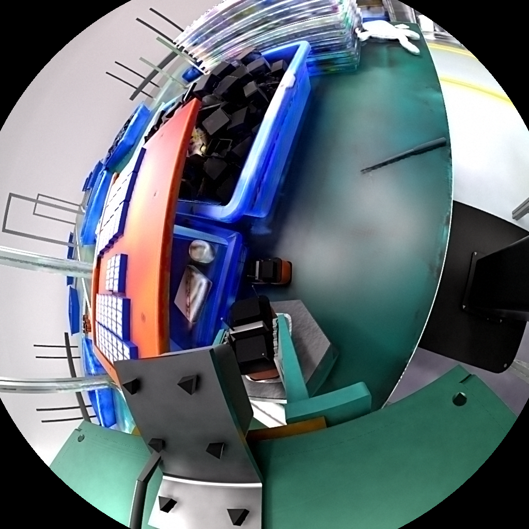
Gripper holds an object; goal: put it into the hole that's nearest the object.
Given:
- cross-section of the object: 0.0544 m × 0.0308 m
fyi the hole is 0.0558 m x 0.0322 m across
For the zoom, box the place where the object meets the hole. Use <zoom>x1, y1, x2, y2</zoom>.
<zoom>210, 300, 330, 420</zoom>
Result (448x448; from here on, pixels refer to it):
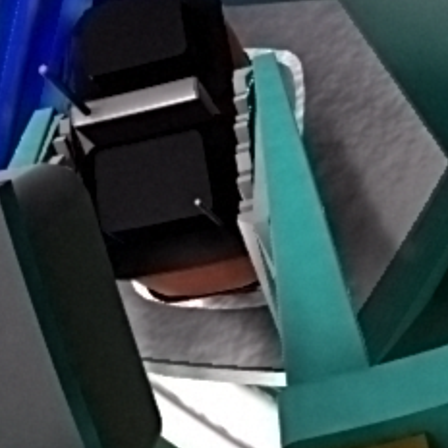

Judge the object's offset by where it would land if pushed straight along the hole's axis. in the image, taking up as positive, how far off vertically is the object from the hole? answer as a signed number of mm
-4 mm

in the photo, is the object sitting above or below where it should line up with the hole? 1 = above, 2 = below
2

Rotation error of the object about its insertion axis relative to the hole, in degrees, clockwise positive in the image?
-15

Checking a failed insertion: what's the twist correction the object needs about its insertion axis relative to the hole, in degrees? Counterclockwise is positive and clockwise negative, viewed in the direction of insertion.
-15°

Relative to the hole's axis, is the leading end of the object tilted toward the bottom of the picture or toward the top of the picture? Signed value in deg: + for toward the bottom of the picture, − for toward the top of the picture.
-3

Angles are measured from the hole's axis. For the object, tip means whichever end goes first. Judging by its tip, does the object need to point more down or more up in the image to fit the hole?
down

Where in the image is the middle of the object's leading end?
[202, 171]

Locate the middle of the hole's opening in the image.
[219, 171]

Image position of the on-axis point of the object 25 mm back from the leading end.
[165, 129]

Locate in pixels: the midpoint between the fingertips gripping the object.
[171, 140]

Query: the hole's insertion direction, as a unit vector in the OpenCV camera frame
[0.31, 0.66, 0.69]

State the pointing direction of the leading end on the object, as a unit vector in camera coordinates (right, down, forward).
[0.26, 0.63, 0.73]

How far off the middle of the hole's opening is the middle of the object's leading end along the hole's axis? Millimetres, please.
11 mm

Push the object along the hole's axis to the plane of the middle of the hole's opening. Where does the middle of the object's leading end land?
[218, 188]

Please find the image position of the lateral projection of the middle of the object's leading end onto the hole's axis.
[203, 153]
